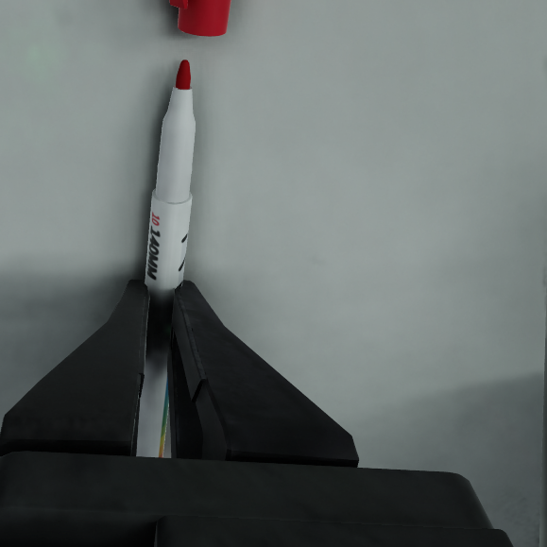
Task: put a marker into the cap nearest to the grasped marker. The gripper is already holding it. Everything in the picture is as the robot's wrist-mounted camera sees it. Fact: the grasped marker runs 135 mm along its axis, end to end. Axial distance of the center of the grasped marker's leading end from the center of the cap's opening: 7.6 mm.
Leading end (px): [185, 59]
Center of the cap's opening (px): [201, 30]
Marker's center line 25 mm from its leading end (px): [175, 157]
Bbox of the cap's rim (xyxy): [181, 24, 223, 35]
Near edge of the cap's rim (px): [201, 35]
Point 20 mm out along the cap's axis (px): [192, 113]
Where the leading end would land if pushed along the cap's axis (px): [188, 27]
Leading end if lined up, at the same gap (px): [198, 62]

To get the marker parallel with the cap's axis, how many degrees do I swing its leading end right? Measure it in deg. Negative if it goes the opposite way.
0

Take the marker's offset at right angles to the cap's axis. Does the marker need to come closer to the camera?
Yes.

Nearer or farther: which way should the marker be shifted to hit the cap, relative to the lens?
Nearer

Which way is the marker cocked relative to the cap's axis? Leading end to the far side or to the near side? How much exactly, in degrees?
Far side, 1°

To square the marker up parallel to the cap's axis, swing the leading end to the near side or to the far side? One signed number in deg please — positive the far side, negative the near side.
-1
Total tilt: 1°
